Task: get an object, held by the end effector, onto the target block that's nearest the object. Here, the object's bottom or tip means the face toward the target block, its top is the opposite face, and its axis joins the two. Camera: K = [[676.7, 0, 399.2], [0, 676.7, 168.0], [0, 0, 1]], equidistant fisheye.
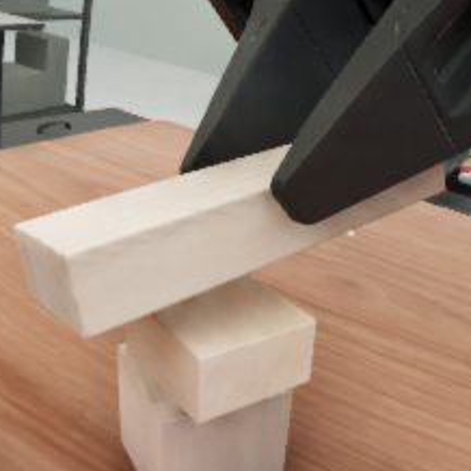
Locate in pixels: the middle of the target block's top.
[218, 303]
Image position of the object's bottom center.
[255, 240]
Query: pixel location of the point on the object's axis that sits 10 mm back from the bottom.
[248, 193]
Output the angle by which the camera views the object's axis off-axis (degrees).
72°
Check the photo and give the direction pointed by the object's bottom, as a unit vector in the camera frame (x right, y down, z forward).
[0.10, 0.97, 0.23]
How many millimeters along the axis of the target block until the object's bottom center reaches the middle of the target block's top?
11 mm
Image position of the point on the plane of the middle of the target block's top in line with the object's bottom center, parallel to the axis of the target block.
[250, 289]
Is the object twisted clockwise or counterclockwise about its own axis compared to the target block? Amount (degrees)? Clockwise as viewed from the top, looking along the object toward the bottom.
0°
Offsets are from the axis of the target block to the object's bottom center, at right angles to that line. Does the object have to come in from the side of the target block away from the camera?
Yes
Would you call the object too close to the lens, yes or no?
No
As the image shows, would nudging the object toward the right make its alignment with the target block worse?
Yes
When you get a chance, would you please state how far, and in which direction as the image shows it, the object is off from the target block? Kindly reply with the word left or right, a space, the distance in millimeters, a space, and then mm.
right 6 mm
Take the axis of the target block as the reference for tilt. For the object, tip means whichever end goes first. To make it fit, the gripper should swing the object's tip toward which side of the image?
Left
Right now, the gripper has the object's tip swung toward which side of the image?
Right
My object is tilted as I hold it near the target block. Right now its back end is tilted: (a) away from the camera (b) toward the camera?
a
